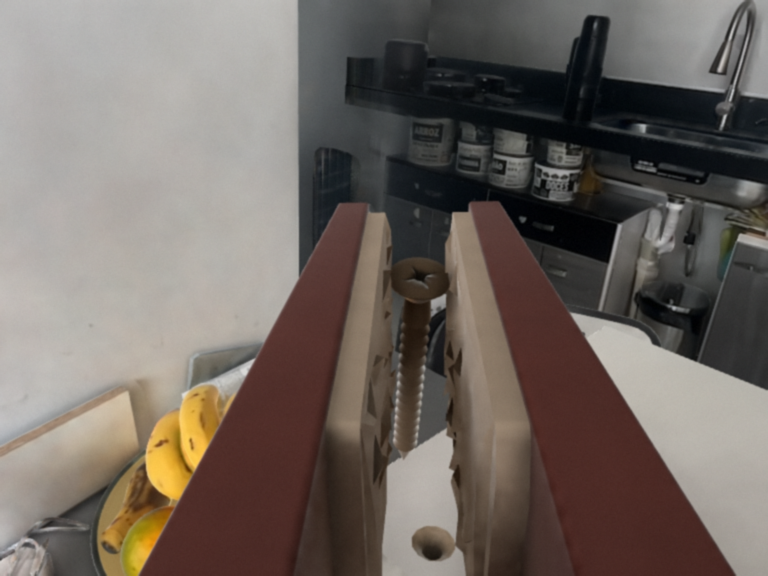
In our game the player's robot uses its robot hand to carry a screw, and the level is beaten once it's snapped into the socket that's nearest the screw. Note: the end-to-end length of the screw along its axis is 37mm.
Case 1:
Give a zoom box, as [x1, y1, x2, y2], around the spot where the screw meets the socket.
[220, 176, 620, 576]
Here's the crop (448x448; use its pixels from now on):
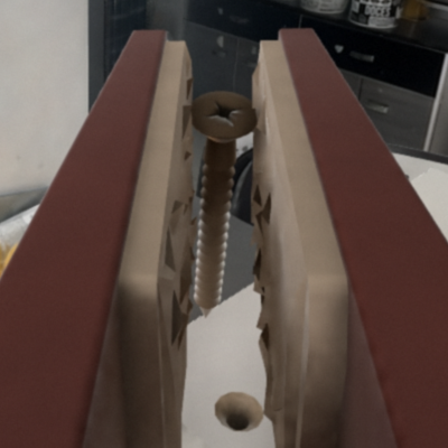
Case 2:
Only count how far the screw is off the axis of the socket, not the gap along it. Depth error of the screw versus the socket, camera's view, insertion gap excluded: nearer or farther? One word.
nearer
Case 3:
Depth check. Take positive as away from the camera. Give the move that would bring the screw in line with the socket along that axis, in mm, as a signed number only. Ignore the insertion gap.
+4.9
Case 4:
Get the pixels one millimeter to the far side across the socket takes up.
5.1
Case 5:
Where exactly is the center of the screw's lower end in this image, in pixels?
(205, 318)
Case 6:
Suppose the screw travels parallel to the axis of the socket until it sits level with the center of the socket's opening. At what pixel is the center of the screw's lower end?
(195, 430)
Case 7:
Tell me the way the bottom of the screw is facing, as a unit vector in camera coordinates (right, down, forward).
[-0.03, 0.76, 0.65]
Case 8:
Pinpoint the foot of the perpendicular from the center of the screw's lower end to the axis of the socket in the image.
(253, 301)
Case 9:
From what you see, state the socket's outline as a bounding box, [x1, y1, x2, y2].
[218, 394, 259, 428]
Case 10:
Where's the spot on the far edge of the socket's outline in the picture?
(240, 394)
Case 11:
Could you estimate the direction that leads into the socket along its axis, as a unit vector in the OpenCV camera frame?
[-0.06, 0.91, 0.42]
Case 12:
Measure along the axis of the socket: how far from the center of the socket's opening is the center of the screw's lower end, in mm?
21.6 mm
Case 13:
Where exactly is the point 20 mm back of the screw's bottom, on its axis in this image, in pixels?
(214, 220)
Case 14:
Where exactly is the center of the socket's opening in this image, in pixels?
(238, 411)
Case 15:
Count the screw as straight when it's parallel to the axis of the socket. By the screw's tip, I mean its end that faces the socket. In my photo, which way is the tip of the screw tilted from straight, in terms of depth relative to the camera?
Away from the camera
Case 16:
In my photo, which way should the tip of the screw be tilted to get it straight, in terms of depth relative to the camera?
Toward the camera
